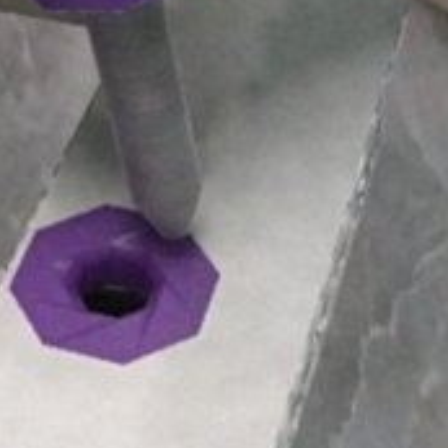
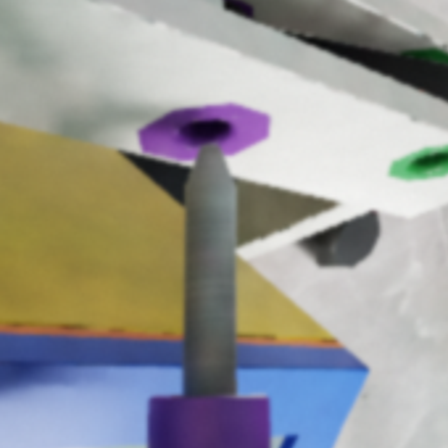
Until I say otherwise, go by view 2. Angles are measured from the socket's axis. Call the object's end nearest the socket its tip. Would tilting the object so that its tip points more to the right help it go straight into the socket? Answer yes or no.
no
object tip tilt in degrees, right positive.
7
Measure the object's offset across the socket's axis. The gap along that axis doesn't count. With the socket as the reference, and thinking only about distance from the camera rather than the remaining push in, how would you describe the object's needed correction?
Further from the camera
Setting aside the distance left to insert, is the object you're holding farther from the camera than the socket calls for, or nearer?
Nearer
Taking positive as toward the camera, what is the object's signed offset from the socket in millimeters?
+5.6 mm
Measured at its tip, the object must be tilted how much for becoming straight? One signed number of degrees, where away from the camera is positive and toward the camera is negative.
+8°
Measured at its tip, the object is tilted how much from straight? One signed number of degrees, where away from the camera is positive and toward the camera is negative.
-8°
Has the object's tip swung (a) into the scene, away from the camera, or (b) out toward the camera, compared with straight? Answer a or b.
b
